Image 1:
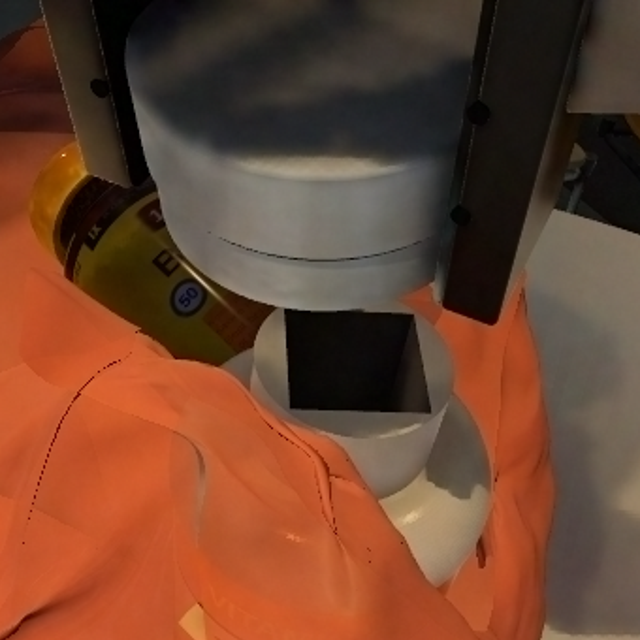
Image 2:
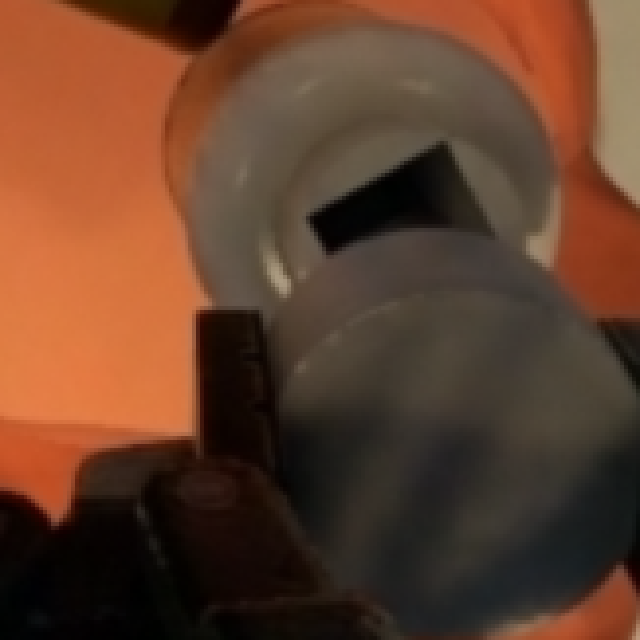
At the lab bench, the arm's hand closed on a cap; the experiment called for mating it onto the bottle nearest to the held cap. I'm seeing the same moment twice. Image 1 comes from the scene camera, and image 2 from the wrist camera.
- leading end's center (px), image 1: [324, 184]
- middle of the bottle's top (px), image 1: [355, 358]
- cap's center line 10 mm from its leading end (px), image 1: [324, 112]
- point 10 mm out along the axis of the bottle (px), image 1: [366, 310]
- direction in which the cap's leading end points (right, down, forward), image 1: [0.01, 0.52, 0.86]
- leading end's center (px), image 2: [425, 389]
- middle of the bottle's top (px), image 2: [412, 246]
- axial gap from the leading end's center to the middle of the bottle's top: 33.9 mm
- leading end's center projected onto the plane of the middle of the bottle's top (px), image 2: [366, 310]
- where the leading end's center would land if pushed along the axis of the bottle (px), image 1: [295, 378]
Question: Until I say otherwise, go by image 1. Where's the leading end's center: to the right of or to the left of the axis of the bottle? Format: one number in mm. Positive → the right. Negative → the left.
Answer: -8.3
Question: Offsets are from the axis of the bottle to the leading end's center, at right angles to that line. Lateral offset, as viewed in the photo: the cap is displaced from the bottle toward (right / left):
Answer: Left
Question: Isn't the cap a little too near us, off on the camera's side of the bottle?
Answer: Yes
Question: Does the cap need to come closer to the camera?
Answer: No.
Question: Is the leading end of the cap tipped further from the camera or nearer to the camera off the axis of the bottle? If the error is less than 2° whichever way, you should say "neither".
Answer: further
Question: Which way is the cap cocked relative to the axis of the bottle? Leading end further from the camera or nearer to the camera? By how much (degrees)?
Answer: further, 8°
